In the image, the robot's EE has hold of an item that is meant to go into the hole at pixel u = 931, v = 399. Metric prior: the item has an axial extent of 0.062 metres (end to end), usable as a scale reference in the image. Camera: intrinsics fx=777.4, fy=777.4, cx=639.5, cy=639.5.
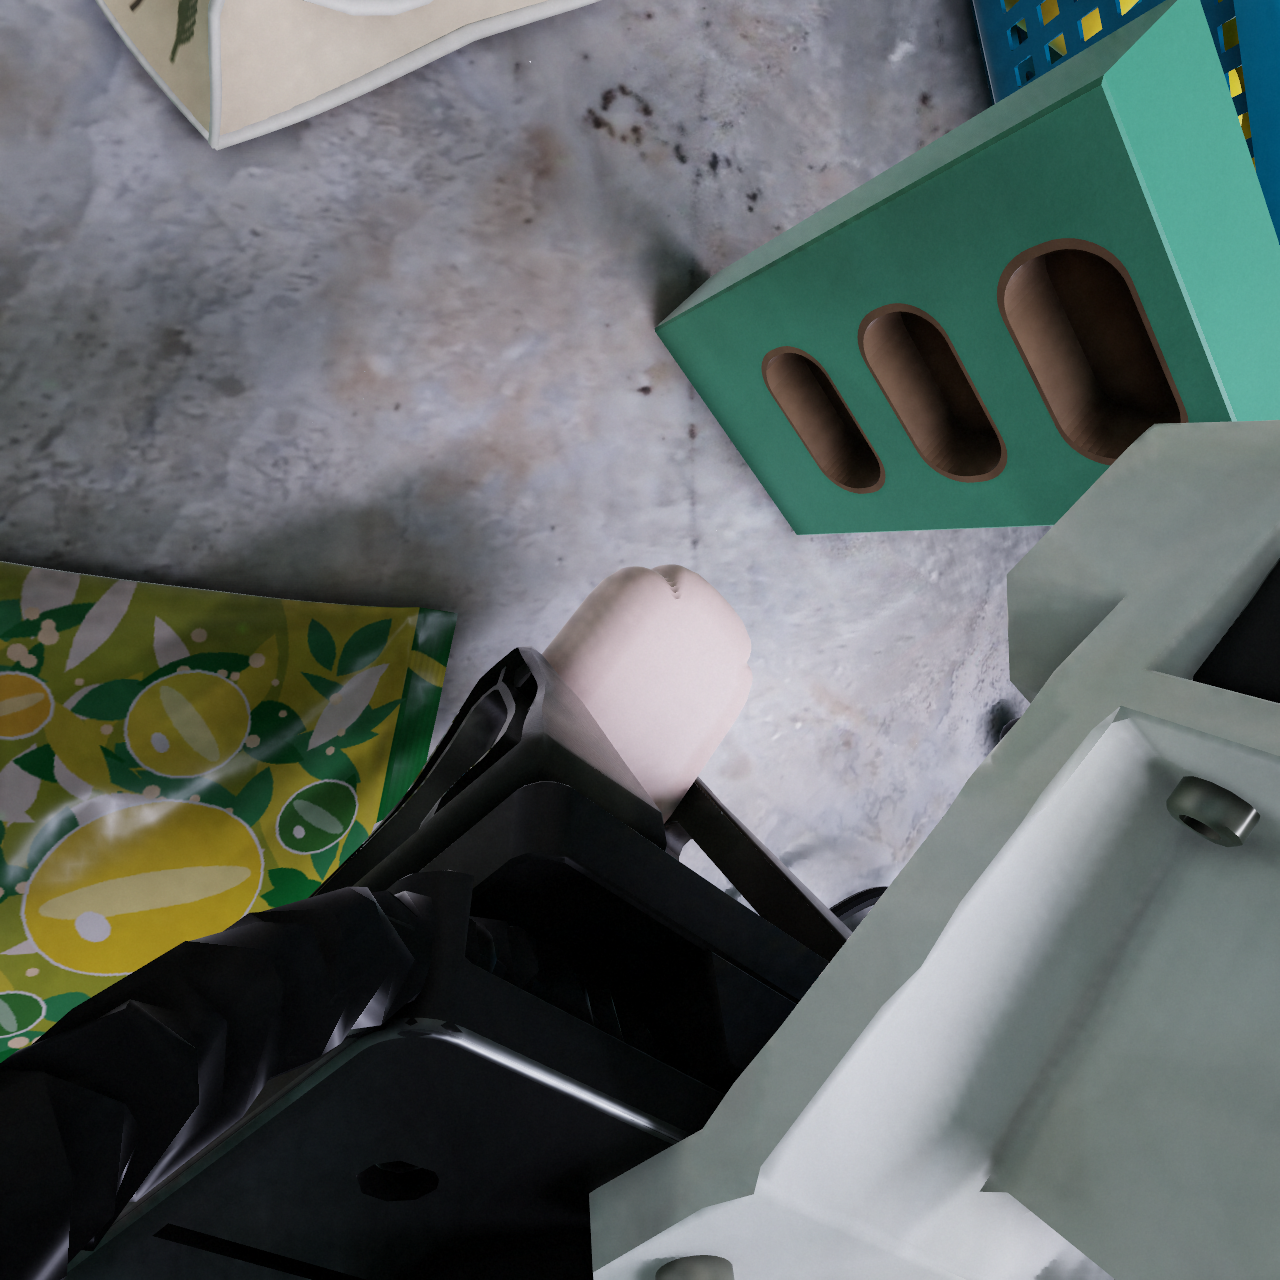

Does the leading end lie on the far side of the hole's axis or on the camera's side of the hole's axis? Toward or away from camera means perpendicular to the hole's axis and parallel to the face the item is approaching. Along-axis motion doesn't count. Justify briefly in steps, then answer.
Leading end at (711, 592), hole at (931, 399)
Gap along the axis ≈ 61.2 mm
Pushed straight in, it lands at (878, 413)
Its miss has a component of 45.8 px away from the camera
Scale that way ≈ 3.07 px/mm
Offset = 45.8 / 3.07 = 14.9 mm
Answer: far side
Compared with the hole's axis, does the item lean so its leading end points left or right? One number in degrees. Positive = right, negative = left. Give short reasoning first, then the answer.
Leading end at (711, 592)
30 mm back along its center line: (630, 703)
If it were straight, that would be at (617, 693)
The difference has a component of 16.1 px right
At about 4.89 px/mm, that's 16.1 / 4.89 = 3.3 mm
Its rear end leans asin(3.3 / 30) = 6° that way, so its leading end points left
Answer: -6
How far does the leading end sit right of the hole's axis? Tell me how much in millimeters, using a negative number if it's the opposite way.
-6.7
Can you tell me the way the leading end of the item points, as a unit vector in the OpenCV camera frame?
[0.58, -0.77, 0.27]
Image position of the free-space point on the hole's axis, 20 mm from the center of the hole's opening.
(877, 458)
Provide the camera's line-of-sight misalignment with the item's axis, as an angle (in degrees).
69°
